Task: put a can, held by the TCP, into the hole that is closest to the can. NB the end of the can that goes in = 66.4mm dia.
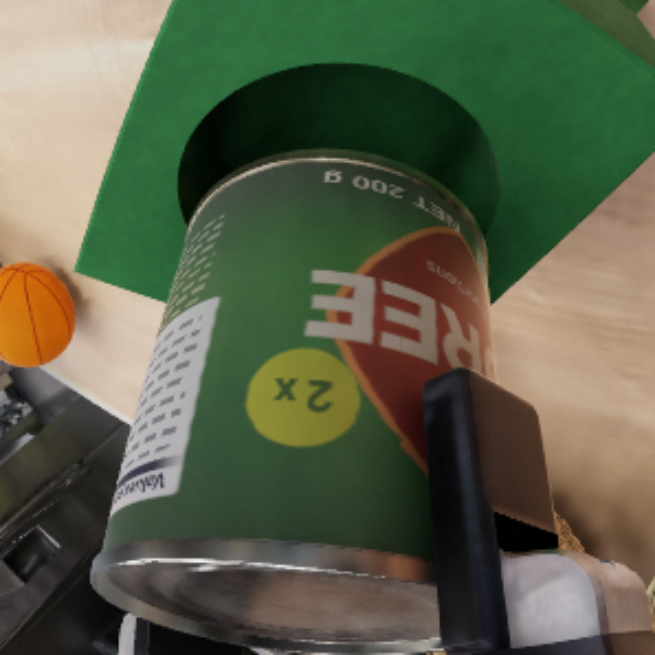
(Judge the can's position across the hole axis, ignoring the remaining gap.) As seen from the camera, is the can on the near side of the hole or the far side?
far
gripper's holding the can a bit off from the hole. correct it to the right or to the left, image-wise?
to the right
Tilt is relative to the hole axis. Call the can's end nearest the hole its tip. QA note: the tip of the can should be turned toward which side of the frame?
Left
